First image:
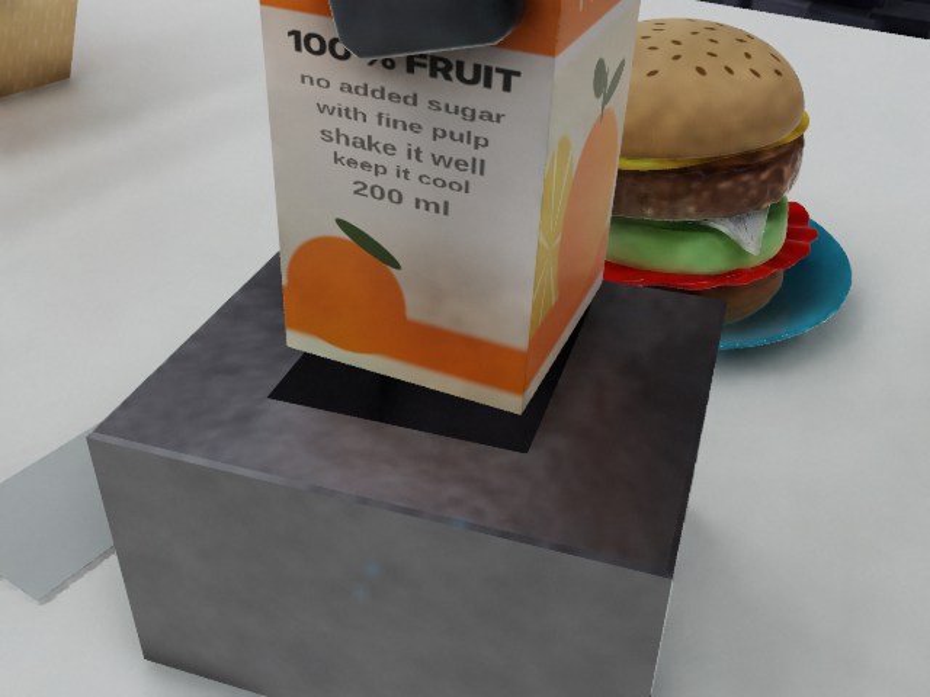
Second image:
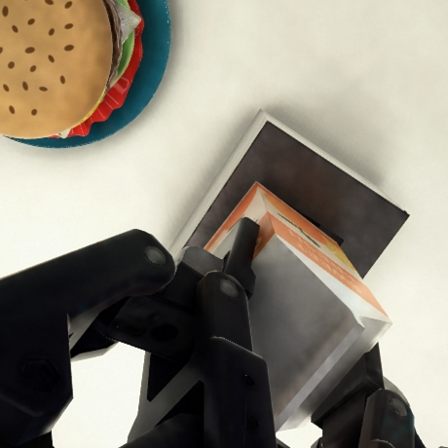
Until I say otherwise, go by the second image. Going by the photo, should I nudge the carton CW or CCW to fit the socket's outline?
Nudge it 4.6° CCW.

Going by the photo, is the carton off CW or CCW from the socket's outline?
It's off 4.6° CW.

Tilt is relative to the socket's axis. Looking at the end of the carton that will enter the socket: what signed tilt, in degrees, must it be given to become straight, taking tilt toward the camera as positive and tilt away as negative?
1.6°

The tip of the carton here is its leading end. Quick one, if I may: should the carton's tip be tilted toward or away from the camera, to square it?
Toward

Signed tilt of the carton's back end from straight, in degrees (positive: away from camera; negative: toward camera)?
-1.6°

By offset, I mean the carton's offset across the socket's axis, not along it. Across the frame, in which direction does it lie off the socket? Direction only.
left

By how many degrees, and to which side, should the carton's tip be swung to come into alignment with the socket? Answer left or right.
1.6 degrees, right

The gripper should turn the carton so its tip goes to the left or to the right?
So the tip goes to the right.

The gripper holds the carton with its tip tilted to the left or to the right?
The tip is tilted to the left.

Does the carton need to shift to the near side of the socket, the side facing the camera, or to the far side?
far
